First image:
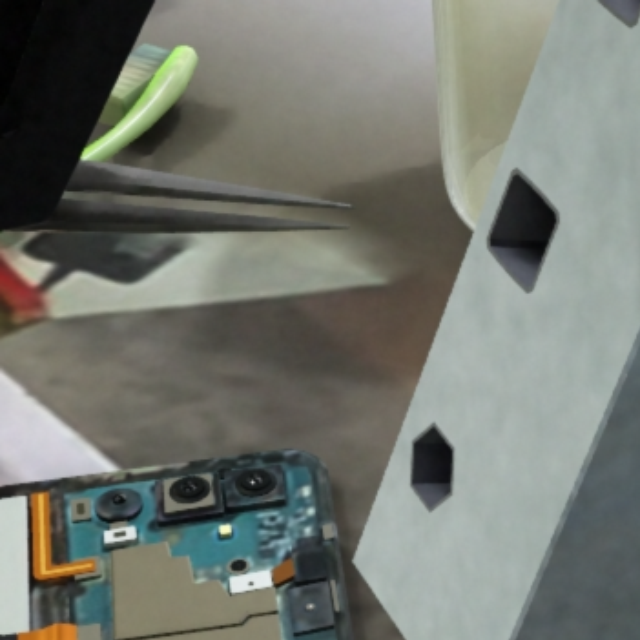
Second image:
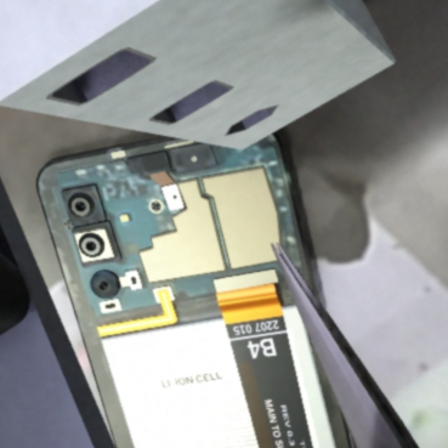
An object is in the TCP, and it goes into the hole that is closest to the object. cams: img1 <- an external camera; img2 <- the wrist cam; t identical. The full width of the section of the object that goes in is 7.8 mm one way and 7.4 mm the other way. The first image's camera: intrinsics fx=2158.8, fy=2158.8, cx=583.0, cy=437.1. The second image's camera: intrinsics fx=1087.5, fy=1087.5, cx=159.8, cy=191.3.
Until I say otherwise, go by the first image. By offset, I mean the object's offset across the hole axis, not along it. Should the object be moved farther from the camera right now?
Yes

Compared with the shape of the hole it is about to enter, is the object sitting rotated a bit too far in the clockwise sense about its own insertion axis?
No

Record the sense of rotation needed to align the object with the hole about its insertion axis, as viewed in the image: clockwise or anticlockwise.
clockwise

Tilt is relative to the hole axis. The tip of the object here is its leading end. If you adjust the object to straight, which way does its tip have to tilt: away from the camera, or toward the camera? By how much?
Toward the camera, 3 degrees

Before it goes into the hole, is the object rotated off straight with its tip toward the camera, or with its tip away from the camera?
It's rotated with its tip away from the camera.
